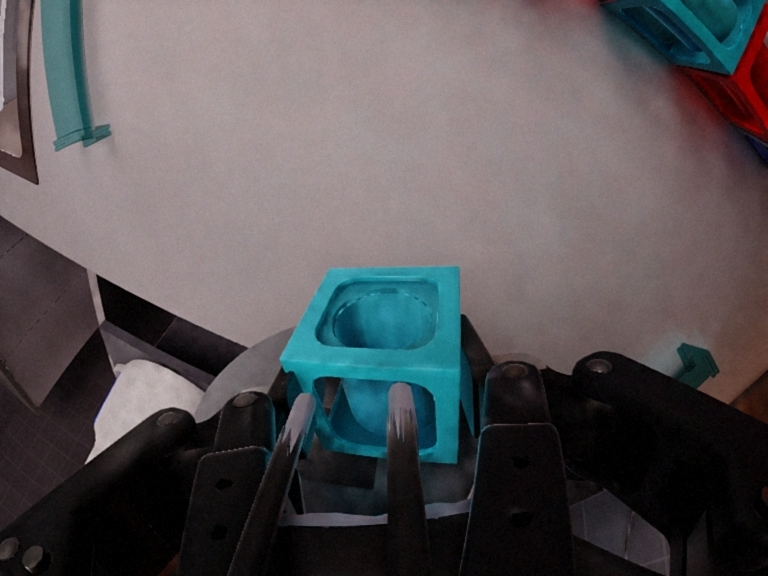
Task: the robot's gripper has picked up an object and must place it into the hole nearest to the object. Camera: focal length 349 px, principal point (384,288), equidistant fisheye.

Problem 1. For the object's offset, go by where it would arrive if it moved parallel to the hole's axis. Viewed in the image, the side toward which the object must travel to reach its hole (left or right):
Left
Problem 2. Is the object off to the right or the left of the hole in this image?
The right
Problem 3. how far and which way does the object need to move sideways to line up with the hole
29.0 mm left
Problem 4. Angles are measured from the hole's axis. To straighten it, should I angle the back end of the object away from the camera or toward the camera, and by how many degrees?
Toward the camera, 4 degrees
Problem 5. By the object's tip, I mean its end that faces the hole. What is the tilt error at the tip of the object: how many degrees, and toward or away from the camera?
4° toward the camera
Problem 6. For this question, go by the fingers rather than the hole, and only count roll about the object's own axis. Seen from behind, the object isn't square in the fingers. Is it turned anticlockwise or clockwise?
clockwise
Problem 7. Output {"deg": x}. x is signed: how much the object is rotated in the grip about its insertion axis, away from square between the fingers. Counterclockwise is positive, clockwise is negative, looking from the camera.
{"deg": -12}
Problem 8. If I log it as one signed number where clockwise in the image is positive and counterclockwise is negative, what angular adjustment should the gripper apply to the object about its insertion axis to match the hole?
-3°
